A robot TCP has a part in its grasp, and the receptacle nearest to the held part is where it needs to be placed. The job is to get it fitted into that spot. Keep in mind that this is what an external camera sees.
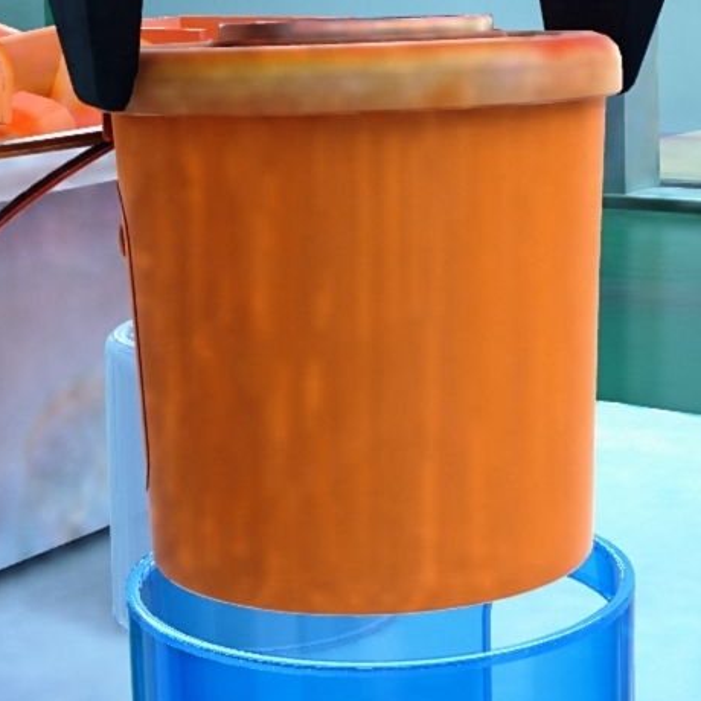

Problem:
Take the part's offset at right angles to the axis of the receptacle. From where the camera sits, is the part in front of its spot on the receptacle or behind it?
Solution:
behind

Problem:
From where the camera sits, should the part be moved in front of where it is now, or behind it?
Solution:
in front

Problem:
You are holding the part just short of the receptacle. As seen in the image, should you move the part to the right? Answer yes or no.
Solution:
Yes

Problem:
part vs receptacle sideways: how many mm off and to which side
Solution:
1 mm, left

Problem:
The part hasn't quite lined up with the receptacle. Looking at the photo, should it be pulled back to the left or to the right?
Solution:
It should be pulled back to the right.
